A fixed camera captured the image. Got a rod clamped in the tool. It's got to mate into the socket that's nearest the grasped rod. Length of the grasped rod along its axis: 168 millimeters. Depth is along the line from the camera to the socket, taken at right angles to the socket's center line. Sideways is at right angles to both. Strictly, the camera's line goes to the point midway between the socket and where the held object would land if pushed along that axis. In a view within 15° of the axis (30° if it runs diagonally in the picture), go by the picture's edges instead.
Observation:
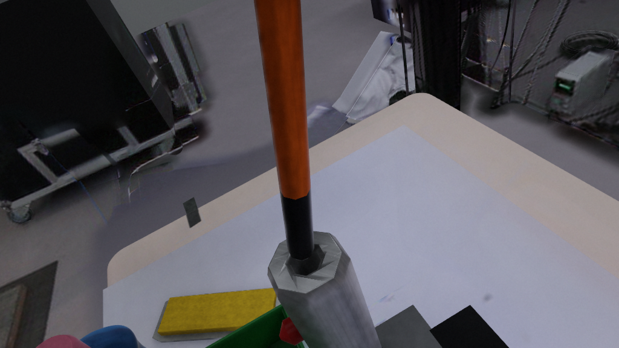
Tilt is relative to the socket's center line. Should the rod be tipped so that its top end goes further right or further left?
left
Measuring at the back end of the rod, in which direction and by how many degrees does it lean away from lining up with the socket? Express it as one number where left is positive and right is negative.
-12°
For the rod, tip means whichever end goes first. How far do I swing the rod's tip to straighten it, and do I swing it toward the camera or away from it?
6°, toward the camera
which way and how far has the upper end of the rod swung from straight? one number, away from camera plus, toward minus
-6°
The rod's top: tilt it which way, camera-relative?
Away from the camera.
